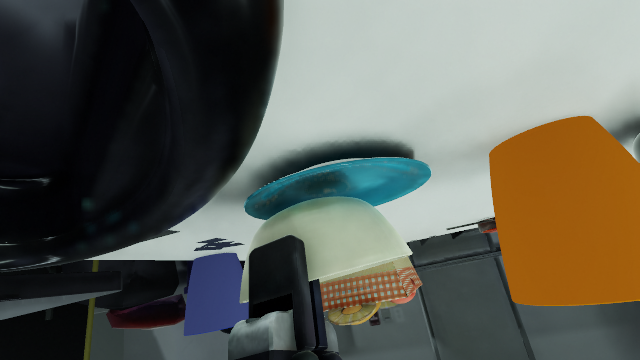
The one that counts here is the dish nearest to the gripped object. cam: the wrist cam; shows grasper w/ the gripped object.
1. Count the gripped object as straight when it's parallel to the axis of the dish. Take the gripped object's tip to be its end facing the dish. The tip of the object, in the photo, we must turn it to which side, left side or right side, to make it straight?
right
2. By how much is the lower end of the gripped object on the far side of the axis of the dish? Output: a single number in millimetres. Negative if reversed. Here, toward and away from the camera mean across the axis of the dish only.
-6.6
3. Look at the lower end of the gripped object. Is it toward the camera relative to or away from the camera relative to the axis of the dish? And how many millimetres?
Toward, 6.6 mm
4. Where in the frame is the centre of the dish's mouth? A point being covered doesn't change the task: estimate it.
(338, 197)
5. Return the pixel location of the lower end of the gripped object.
(309, 207)
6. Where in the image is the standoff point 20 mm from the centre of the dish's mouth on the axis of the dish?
(346, 234)
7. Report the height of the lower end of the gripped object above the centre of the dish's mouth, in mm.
4.1 mm
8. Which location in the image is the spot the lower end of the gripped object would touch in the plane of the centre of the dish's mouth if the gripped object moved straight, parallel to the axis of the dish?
(308, 200)
